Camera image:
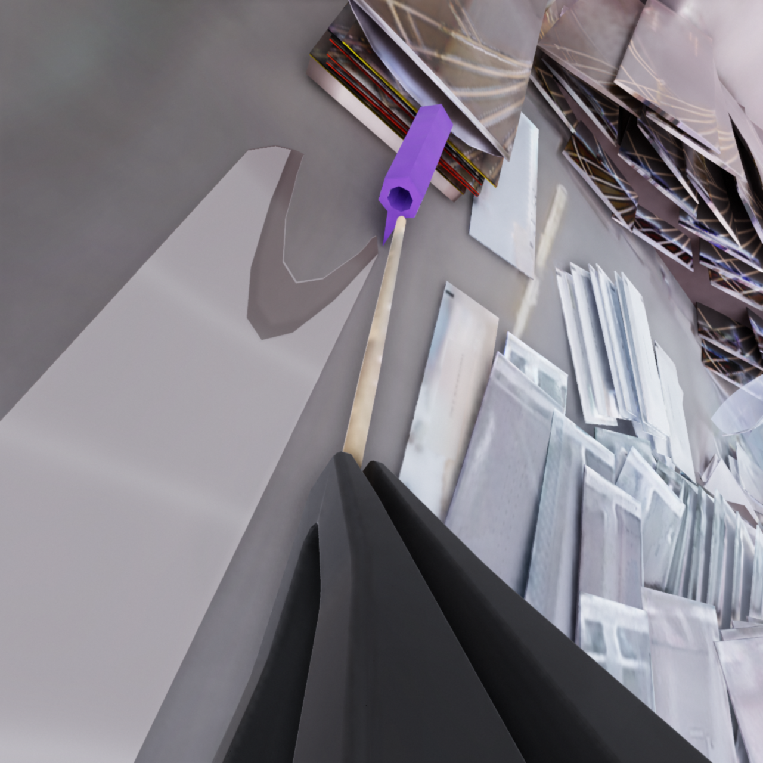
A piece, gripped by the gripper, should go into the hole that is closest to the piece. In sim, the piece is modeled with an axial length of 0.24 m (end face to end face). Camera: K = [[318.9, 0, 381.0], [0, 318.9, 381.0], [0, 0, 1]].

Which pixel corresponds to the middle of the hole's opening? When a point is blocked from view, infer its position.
(400, 199)

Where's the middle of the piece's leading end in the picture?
(401, 218)

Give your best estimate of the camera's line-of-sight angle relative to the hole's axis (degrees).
38°

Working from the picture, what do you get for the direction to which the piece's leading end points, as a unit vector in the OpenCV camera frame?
[0.17, -0.90, 0.41]

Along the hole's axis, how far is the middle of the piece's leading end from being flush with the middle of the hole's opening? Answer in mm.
2.7 mm

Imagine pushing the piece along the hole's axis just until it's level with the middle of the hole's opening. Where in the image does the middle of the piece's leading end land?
(404, 213)

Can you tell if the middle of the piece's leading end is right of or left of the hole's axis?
right

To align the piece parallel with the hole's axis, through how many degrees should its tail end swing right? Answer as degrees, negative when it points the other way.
-8

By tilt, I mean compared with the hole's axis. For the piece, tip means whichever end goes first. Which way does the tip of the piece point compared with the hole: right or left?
Left

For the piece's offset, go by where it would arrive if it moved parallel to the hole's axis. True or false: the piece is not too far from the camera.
False

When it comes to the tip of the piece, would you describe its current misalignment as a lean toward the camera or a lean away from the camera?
Away

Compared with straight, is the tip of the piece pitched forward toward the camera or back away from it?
The tip is pitched back away from the camera.
